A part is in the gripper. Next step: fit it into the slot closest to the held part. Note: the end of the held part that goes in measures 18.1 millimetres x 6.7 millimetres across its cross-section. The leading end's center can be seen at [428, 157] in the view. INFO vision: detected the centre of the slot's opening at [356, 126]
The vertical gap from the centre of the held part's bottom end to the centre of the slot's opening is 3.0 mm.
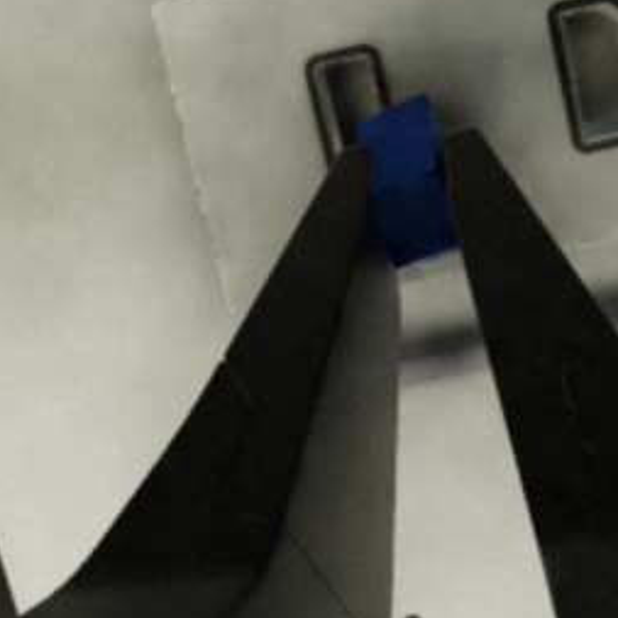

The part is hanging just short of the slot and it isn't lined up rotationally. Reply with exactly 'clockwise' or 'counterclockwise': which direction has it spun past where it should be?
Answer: counterclockwise
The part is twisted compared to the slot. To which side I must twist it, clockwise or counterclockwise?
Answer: Clockwise
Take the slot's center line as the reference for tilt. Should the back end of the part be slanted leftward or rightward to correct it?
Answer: It should be slanted rightward.
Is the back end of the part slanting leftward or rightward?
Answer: It slants leftward.
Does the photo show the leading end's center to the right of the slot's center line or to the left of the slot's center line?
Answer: Right
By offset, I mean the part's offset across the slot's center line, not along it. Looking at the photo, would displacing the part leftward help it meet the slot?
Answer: Yes
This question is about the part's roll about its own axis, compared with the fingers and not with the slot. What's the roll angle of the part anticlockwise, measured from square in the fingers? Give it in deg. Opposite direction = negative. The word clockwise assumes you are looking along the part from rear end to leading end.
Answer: 12
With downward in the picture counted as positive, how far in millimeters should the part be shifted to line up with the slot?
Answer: -4.0 mm
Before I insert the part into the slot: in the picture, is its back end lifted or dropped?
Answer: Dropped
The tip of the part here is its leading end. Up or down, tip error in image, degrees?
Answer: Up 4°
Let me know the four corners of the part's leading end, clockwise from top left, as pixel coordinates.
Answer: [381, 109], [424, 92], [474, 205], [432, 221]
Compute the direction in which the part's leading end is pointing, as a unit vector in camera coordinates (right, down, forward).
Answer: [0.11, -0.22, 0.97]
